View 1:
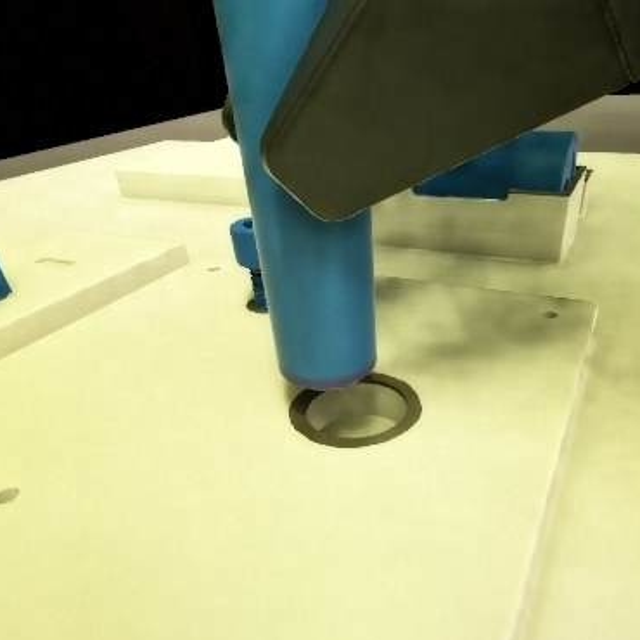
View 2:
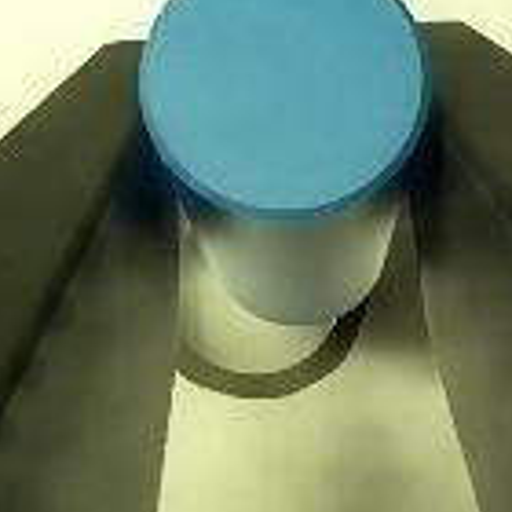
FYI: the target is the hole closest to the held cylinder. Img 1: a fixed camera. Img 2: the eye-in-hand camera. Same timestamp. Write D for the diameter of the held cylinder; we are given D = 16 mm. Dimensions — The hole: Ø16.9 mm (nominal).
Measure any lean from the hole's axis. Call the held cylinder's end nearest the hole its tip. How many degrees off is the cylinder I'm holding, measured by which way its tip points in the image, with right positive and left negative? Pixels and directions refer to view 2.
3°
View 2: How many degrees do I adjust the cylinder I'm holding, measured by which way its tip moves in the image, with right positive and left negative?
-3°
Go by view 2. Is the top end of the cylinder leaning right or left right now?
Left
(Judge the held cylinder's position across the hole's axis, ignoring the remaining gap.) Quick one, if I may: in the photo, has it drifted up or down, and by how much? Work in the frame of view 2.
Up, 3 mm
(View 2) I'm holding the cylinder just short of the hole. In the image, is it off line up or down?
up
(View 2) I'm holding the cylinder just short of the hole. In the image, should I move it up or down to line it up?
down
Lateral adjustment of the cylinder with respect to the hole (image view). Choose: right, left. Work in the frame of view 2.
Left
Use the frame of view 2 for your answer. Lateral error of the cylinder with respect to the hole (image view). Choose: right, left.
Right
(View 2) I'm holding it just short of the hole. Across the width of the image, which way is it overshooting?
To the right.
